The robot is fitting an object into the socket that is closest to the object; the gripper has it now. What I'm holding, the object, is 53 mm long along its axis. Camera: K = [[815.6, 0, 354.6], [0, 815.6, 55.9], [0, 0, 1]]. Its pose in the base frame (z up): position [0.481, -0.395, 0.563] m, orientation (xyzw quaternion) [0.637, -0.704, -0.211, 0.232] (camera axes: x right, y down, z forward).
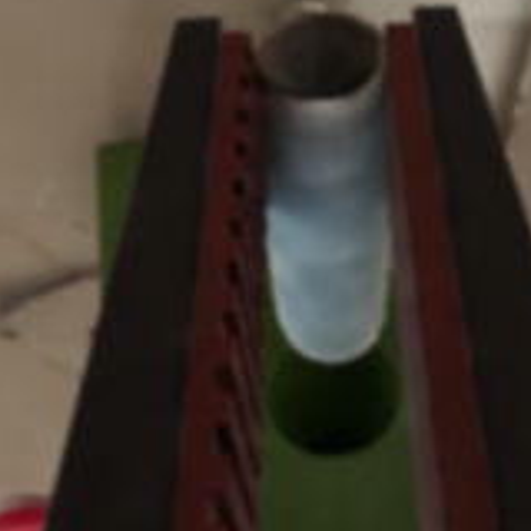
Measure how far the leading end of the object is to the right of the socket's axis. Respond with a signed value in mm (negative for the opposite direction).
0
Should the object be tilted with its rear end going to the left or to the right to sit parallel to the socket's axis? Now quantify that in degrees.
0°
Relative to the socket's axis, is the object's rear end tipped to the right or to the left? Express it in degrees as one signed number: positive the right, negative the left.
0
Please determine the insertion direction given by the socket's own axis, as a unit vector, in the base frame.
[-1.00, 0.07, 0.00]
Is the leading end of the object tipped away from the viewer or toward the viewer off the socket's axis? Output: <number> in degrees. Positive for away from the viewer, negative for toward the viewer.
+6
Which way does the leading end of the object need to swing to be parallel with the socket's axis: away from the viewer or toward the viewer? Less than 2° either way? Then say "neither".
toward
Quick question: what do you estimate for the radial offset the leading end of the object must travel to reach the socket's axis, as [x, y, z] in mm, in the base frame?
[0.0, 0.3, -1.7]
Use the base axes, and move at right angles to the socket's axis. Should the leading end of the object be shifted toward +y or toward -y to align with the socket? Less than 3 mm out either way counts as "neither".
neither
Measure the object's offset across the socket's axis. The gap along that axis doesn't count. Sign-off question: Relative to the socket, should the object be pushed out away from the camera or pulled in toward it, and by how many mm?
Out away from the camera, 2 mm
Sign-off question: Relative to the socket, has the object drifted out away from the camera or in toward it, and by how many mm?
In toward the camera, 2 mm
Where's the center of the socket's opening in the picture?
[334, 392]
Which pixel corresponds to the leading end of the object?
[332, 320]
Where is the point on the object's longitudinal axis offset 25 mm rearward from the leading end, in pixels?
[328, 218]
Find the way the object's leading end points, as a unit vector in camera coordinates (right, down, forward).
[0.00, 0.73, 0.68]
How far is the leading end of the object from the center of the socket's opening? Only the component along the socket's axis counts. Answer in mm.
22 mm
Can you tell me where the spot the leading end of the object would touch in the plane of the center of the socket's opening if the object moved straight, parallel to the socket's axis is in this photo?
[336, 401]
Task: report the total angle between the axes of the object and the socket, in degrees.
6°
